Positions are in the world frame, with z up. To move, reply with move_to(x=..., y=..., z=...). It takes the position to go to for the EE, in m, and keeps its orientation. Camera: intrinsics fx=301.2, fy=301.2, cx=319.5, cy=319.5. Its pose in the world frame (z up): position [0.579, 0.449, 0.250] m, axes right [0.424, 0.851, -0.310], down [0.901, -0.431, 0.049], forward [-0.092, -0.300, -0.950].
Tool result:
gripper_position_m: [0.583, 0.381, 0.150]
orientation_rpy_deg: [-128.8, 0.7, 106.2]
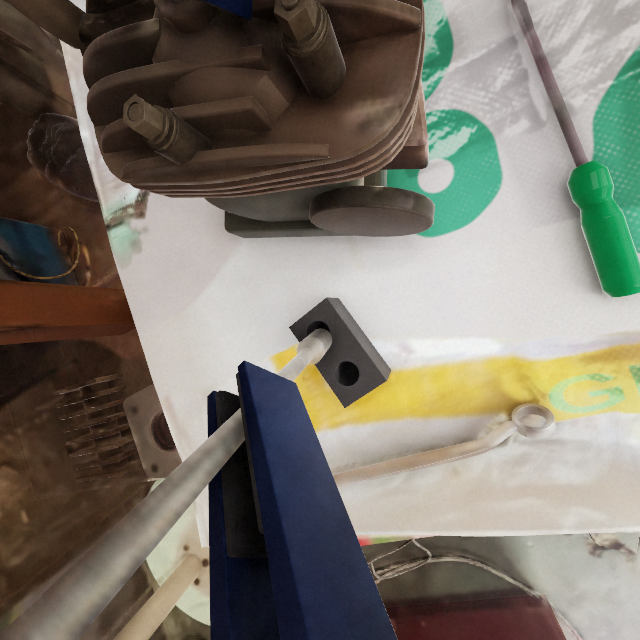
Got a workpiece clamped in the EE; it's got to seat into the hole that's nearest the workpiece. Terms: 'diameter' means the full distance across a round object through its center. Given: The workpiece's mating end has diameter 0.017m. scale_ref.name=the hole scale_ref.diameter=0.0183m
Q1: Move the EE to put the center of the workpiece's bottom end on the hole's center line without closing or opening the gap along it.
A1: move_to(x=0.578, y=0.380, z=0.150)
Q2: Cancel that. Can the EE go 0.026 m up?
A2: move_to(x=0.583, y=0.381, z=0.176)
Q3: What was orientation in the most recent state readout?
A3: [-128.8, 0.7, 106.2]
